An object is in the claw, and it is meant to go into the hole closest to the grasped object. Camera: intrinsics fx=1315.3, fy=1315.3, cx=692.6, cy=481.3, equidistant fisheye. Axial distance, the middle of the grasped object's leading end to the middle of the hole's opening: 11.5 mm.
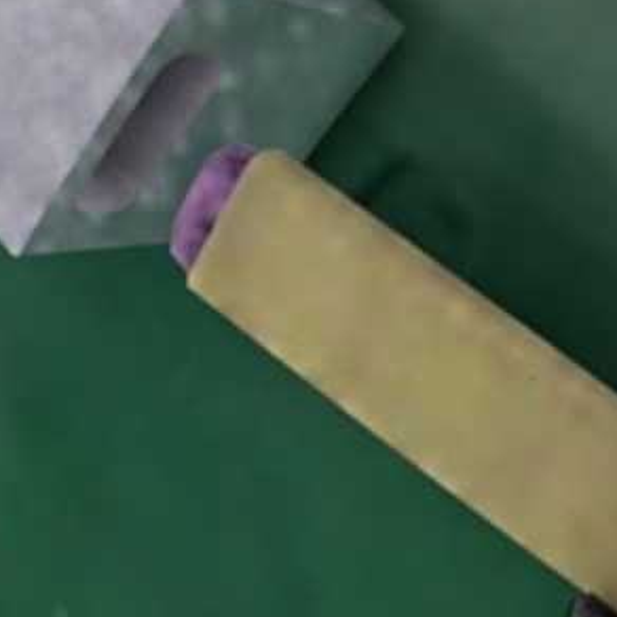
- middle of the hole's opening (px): x=150, y=134
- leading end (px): x=198, y=191
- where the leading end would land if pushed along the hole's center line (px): x=143, y=131
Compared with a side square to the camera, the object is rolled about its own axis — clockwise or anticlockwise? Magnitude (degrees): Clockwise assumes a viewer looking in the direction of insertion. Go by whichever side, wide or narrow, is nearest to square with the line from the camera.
anticlockwise, 21.1°
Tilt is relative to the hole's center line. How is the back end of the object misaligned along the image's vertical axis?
Tilted up
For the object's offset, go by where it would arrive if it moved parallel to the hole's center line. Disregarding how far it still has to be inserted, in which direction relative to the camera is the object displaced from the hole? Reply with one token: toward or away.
toward
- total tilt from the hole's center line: 8.2°
